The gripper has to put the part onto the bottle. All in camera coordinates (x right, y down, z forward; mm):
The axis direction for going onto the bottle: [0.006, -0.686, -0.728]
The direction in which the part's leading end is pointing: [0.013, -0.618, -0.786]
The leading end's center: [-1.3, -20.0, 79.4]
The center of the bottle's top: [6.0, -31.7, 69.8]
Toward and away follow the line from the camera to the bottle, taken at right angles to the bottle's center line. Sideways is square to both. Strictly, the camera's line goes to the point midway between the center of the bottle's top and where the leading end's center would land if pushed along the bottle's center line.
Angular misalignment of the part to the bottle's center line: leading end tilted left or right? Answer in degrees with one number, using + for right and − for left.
0.6
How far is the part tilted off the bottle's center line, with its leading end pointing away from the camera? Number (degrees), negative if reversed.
-5.1
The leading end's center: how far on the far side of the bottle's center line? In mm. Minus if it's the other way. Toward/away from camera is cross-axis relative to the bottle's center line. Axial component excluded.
-2
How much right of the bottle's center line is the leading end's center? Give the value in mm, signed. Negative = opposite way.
-7
